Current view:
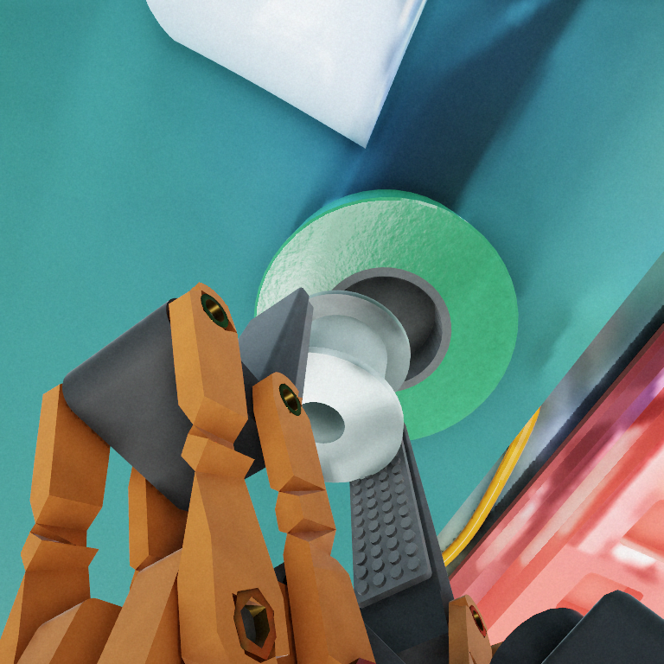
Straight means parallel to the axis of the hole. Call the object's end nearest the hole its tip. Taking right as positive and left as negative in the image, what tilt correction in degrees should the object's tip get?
-7°
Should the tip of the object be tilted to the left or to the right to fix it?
The tip should be tilted to the left.
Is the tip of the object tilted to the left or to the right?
The tip is tilted to the right.
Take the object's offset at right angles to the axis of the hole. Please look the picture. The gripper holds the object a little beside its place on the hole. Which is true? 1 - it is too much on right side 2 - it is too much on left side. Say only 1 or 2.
2
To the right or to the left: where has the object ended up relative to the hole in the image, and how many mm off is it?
To the left, 15.8 mm
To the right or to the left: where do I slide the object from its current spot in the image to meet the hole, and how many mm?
To the right, 15.8 mm
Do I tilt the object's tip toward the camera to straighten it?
No.
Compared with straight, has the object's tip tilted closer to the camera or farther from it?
Closer to the camera.
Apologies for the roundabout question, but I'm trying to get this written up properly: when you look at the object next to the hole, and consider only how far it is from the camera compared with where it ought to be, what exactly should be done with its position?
Move it farther from the camera
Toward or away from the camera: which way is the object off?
Toward the camera
